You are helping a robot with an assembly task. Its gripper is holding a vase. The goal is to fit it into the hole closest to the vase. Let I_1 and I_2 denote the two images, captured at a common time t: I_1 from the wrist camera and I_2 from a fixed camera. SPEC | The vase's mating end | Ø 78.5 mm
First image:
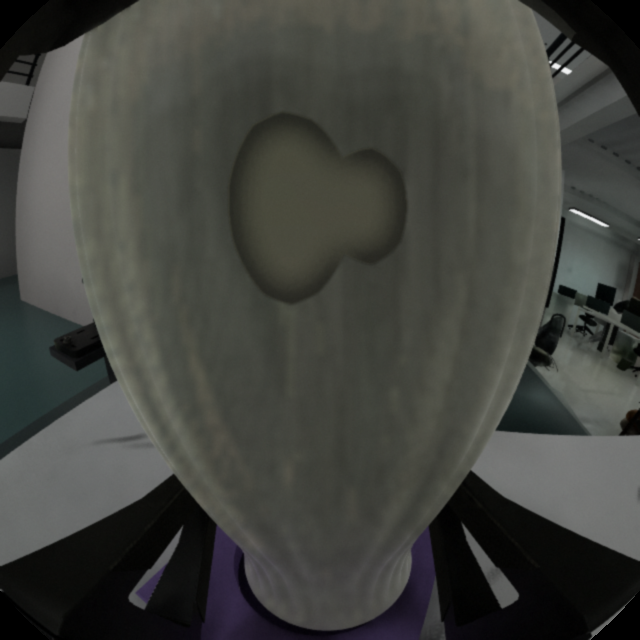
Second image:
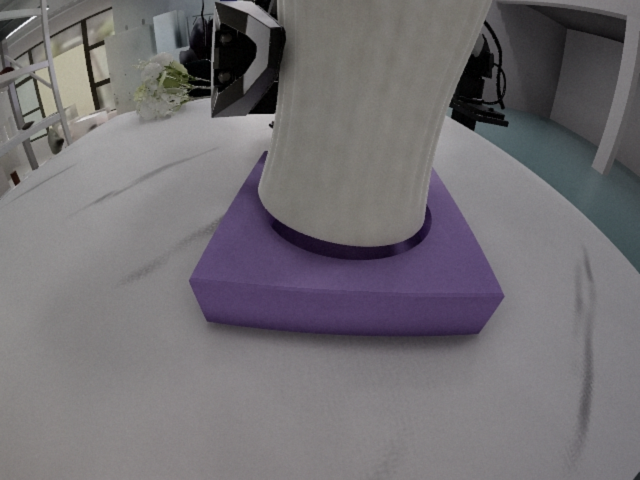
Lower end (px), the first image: [327, 556]
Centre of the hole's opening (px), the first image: [318, 560]
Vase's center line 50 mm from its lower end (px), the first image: [326, 502]
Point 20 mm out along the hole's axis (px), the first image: [322, 544]
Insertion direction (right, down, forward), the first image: [-0.09, 0.94, 0.33]
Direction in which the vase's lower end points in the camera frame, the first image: [0.03, 0.95, 0.32]
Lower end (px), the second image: [343, 195]
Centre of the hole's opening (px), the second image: [349, 202]
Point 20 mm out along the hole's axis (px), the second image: [352, 165]
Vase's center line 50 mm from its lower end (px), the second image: [364, 89]
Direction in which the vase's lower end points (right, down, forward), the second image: [-0.14, 0.80, 0.59]
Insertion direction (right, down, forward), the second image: [-0.02, 0.78, 0.63]
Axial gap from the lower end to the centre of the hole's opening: 4.9 mm
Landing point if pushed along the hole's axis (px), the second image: [342, 204]
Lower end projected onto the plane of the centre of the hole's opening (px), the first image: [326, 560]
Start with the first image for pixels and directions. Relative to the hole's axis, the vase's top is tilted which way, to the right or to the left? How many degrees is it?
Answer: Left, 7°
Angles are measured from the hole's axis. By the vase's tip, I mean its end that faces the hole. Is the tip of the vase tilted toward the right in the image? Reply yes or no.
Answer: yes
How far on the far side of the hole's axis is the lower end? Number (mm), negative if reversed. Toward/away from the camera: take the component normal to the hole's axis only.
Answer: 1.3
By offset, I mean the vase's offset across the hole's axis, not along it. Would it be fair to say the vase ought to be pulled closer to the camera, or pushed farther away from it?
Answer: pulled
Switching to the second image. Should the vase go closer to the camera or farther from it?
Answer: Farther
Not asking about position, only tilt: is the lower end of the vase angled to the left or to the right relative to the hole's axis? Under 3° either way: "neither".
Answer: Left
